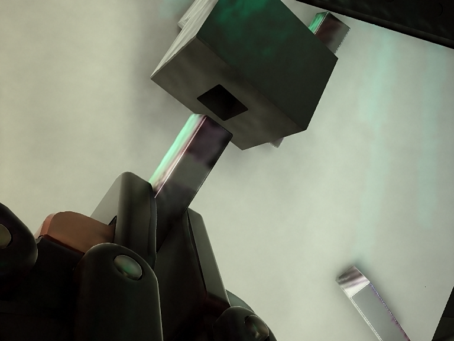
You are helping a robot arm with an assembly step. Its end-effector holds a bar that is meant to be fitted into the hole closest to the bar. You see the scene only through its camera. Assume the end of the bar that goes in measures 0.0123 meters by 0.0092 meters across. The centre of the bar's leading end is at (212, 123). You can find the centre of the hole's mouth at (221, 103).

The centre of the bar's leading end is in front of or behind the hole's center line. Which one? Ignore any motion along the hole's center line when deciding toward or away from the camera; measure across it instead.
In front
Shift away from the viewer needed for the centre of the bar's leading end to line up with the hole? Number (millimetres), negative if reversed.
4
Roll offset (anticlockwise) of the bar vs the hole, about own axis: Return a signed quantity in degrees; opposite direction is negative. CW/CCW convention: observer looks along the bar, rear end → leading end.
-1
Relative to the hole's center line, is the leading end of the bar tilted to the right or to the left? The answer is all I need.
Right
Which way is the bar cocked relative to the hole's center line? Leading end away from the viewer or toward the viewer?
Toward
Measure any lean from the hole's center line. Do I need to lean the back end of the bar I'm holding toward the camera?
Yes.
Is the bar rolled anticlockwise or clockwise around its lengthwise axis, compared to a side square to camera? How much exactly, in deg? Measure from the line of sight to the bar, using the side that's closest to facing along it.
Clockwise, 18°
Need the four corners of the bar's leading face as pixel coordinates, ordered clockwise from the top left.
(191, 112), (206, 113), (235, 135), (218, 131)
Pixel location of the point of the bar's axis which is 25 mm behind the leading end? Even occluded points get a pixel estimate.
(159, 206)
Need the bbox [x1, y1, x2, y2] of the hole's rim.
[195, 83, 249, 121]
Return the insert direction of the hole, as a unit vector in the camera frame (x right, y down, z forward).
[0.42, -0.82, 0.38]
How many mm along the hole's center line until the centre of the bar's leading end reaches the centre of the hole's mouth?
9 mm
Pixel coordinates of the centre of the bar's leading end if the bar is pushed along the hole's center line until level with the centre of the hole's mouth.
(226, 98)
